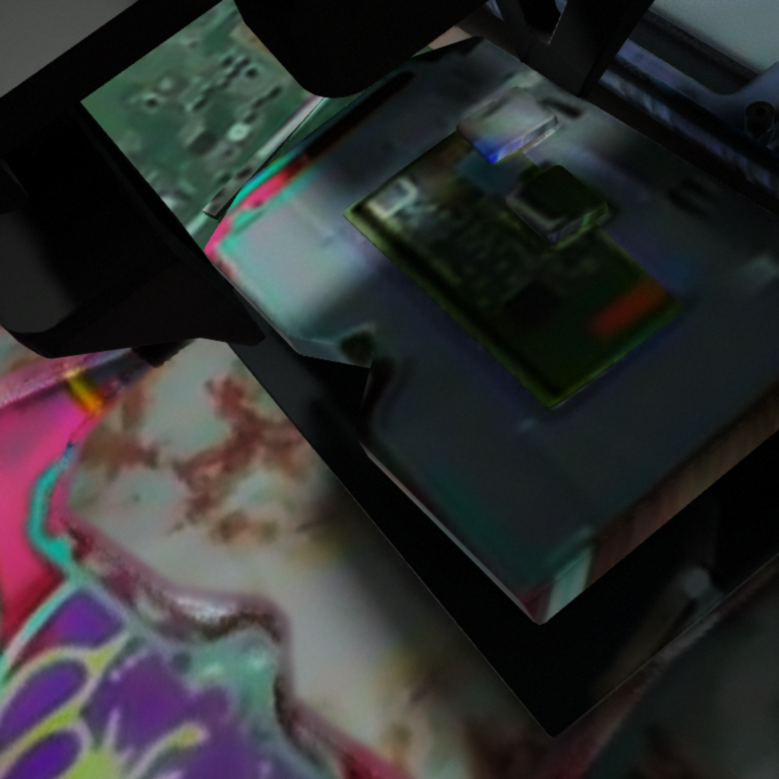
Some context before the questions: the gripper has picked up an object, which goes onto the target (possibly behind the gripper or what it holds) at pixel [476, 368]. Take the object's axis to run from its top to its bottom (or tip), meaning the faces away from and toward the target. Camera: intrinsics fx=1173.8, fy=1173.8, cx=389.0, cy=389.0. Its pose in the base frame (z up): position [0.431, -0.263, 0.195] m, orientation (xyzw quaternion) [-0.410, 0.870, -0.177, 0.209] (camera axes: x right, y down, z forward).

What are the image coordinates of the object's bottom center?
[483, 276]
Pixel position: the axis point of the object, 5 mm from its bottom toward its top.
[472, 257]
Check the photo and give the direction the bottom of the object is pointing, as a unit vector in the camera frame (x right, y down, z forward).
[0.42, 0.57, 0.71]
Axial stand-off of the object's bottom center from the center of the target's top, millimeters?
30.7 mm
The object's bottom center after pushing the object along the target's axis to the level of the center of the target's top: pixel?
[507, 368]
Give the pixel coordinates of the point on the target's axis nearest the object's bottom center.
[448, 278]
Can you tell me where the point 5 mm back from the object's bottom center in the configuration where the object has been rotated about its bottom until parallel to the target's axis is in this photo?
[479, 259]
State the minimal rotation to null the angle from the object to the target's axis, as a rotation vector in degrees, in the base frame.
[5, -14, 0]
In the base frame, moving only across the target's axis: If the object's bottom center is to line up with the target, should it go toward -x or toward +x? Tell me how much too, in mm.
+x, 3.9 mm
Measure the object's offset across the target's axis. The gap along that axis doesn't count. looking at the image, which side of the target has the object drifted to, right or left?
right
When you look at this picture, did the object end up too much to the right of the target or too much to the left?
right
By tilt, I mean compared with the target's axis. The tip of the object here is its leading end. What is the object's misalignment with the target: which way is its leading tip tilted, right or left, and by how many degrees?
Right, 11 degrees
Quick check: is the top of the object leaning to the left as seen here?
Yes.
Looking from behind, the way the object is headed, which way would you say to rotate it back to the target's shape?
Counterclockwise.
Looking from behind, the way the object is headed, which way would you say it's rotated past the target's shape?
Clockwise.
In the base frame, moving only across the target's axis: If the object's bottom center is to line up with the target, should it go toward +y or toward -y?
+y
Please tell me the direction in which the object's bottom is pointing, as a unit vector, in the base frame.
[-0.24, -0.09, -0.97]
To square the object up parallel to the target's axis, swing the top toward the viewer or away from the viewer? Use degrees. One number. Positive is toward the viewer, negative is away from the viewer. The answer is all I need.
+11
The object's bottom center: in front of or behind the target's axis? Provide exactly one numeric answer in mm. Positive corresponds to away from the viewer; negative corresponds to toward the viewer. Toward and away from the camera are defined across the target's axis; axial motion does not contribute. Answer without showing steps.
-1.7
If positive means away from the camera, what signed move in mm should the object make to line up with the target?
+1.7 mm
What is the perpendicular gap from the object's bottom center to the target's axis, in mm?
5.9 mm
